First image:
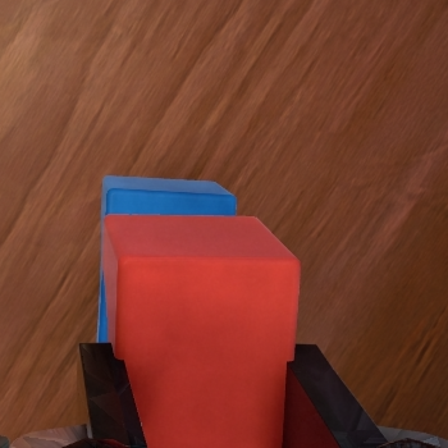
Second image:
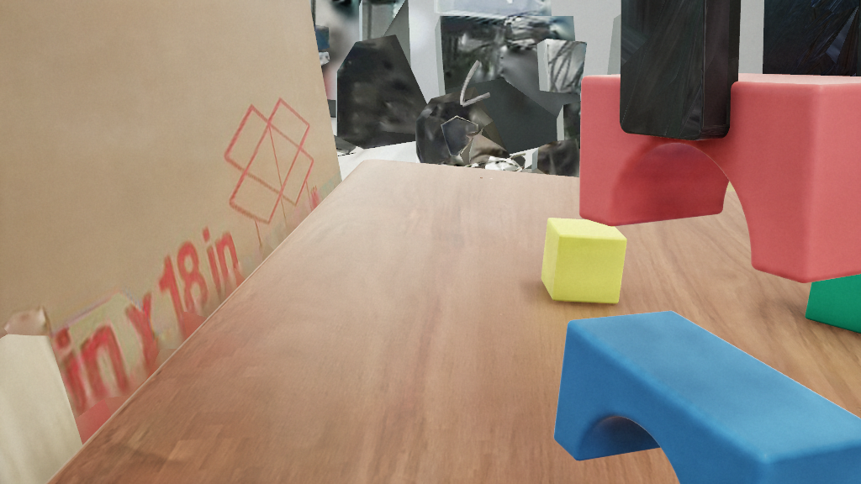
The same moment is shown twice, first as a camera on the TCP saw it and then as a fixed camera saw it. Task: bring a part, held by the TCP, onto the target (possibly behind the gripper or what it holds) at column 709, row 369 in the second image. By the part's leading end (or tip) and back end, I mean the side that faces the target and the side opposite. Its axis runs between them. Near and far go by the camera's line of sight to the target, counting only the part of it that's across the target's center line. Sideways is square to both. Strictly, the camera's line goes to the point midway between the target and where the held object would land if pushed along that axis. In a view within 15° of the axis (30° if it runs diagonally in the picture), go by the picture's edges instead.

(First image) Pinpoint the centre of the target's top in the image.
[164, 325]

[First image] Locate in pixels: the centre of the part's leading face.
[173, 362]

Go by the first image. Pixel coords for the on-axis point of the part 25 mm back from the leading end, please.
[196, 421]

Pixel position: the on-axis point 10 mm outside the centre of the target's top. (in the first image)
[168, 338]

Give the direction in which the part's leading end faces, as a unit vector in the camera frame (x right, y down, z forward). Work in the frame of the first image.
[0.01, -0.20, 0.98]

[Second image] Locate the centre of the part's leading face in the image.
[733, 238]

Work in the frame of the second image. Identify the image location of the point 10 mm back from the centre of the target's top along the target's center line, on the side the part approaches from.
[717, 321]

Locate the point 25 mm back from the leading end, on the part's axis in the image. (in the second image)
[742, 102]

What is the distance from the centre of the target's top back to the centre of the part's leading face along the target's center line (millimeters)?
26.4 mm

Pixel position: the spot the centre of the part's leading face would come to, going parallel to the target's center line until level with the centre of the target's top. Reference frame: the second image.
[711, 368]

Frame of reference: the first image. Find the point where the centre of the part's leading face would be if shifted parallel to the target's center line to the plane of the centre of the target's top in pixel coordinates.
[160, 327]

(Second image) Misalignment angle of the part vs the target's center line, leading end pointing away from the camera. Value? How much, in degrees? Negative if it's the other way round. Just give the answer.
-2

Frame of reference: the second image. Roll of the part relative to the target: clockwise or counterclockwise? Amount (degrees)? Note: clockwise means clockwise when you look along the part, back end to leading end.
Counterclockwise, 2°

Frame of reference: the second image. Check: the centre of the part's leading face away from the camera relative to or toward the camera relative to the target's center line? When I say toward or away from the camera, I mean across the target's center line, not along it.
Away

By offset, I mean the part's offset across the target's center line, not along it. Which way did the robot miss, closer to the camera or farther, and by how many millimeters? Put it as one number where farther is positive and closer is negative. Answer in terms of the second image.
+0.8 mm

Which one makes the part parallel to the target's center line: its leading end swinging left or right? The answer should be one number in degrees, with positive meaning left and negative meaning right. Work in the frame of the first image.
-1
